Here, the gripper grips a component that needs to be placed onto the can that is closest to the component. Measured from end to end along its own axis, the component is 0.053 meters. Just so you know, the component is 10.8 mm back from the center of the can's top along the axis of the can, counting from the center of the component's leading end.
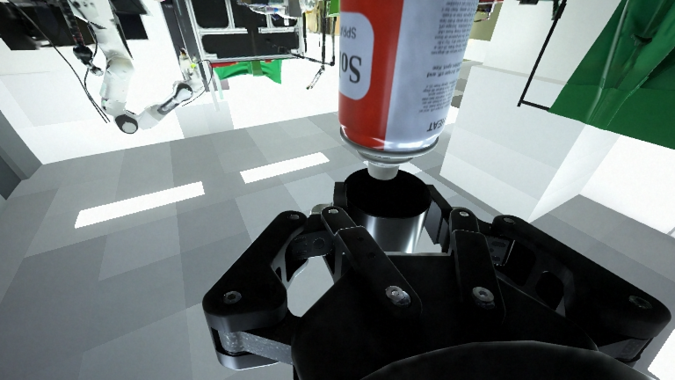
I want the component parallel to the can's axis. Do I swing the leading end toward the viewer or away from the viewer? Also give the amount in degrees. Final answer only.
0°
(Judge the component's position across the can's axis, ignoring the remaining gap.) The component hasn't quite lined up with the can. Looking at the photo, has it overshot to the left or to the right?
It has overshot to the right.
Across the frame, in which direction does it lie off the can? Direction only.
right
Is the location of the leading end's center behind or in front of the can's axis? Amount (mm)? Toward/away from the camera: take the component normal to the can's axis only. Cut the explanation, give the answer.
0 mm
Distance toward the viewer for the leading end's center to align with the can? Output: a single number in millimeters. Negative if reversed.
0
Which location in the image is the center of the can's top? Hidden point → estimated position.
(382, 172)
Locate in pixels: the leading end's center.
(386, 189)
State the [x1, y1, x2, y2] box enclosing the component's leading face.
[342, 166, 432, 219]
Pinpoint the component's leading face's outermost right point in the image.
(432, 195)
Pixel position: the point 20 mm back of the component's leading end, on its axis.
(382, 214)
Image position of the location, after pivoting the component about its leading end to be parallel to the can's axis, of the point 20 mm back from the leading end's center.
(382, 214)
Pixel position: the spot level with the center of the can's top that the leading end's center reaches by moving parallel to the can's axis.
(388, 173)
